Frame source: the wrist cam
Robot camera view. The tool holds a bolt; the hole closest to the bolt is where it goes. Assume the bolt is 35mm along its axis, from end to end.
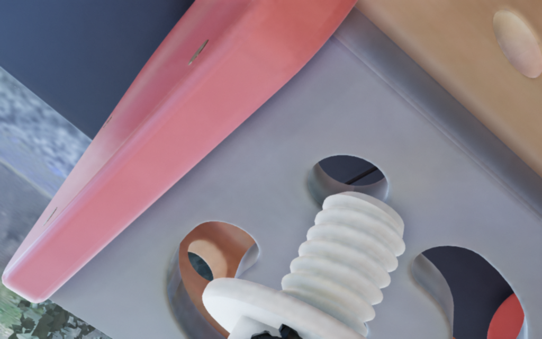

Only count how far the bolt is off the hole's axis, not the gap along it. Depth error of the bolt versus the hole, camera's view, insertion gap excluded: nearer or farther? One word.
nearer

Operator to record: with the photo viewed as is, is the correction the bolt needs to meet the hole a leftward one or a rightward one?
Leftward

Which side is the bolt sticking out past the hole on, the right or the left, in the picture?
right

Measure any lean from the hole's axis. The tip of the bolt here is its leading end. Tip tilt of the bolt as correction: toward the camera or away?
As correction, the tip should be tilted 18° away from the camera.

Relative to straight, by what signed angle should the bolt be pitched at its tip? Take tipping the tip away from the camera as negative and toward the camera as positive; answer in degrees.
-18°

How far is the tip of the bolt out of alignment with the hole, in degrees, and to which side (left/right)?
13 degrees, right
